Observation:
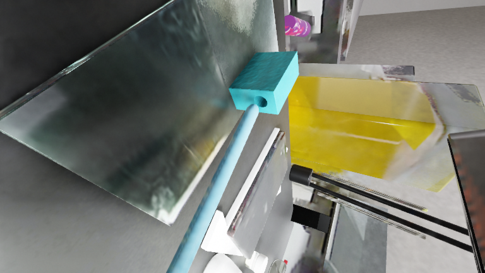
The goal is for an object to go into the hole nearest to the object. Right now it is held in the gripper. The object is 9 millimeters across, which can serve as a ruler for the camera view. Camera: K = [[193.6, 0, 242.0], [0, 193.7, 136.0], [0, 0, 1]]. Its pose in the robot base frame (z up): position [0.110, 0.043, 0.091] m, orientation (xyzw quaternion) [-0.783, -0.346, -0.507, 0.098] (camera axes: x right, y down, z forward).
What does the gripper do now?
Tilt the object's back end 5 degrees to the left and 6 degrees away from the viewer, pivoting on its leading end. Shift the object 1.8 mm to the right and 1.4 mm toward the viewer. Then push it straight in.
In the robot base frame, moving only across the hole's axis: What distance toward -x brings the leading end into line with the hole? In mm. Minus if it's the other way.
+0.2
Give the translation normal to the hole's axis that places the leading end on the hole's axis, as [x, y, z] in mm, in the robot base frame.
[-0.2, 0.0, 2.3]
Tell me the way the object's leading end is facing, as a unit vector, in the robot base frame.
[0.03, 0.99, -0.13]
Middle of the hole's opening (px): (260, 101)
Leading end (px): (254, 107)
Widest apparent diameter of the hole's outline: 15 px
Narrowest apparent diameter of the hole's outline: 10 px
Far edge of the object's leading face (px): (252, 110)
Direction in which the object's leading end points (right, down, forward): [0.34, -0.74, 0.58]
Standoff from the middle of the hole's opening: 6.6 mm
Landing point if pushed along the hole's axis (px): (257, 101)
